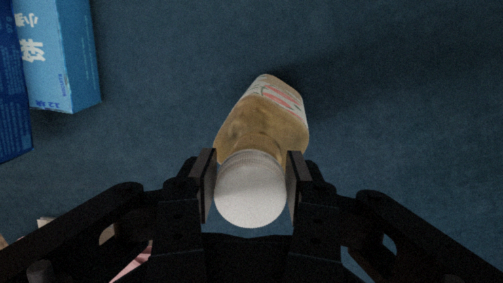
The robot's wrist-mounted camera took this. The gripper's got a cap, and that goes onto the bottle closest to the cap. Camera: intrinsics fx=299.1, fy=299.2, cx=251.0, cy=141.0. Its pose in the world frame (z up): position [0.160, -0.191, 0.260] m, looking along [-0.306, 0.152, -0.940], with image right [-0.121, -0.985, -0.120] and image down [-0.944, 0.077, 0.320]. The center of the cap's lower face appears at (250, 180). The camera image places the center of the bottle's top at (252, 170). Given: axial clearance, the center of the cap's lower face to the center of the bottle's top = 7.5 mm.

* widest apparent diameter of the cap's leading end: 69 px
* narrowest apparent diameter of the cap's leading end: 62 px
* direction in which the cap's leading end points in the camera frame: [0.02, -0.33, 0.95]
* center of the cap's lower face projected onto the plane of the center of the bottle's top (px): (252, 175)

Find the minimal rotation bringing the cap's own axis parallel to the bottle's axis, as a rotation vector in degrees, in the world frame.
[-6, 1, 0]

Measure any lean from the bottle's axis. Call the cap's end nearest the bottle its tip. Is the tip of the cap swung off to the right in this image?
No.

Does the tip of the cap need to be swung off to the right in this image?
Yes.

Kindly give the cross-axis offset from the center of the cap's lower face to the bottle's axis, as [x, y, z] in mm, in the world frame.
[3.1, -0.4, 0.0]

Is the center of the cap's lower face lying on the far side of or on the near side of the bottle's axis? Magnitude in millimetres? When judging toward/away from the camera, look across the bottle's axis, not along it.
far side, 3 mm

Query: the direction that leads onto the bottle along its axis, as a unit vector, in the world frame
[0.00, 0.00, -1.00]
